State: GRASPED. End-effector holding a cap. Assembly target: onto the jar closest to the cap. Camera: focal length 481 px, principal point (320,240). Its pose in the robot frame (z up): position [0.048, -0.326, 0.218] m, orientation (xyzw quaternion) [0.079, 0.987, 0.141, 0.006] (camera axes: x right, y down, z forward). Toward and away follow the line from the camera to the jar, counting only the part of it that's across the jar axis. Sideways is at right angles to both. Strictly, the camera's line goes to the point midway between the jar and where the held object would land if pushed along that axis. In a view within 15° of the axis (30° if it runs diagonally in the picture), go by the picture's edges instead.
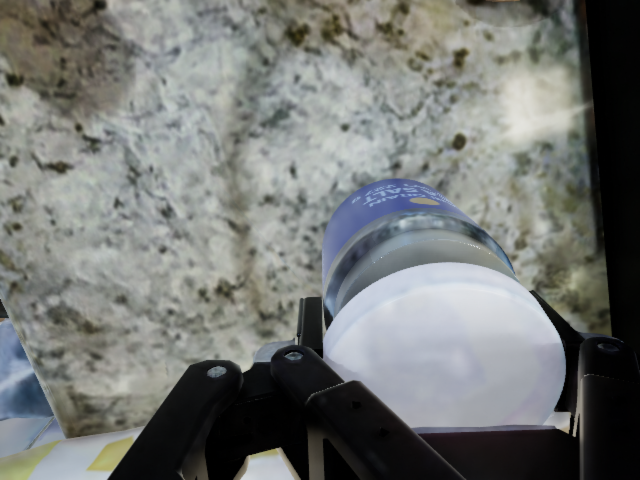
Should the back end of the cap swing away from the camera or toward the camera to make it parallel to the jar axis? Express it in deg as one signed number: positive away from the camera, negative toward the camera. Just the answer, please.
-8
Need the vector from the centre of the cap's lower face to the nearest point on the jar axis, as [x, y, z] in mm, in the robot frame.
[-2.1, -5.5, 0.0]
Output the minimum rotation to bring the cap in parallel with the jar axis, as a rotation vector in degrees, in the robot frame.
[9, -2, 0]
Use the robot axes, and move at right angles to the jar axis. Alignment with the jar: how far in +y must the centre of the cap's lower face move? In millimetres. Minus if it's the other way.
-5.5
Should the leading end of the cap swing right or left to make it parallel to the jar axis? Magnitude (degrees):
4 degrees left
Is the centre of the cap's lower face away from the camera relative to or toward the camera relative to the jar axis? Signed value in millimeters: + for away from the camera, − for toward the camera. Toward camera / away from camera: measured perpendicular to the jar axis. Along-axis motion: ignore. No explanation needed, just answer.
4.6
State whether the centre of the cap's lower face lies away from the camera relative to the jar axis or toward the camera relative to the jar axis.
away
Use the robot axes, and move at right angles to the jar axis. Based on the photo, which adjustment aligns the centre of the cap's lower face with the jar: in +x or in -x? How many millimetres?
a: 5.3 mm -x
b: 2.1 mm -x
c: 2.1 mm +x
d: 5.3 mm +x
b
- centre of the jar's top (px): (431,332)
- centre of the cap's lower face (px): (433,363)
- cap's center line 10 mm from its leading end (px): (441,387)
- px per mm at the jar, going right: 3.4
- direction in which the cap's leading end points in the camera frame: [-0.01, -0.43, 0.91]
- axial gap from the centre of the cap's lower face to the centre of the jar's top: 8.2 mm
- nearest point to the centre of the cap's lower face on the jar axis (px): (438,345)
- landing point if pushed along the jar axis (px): (426,349)
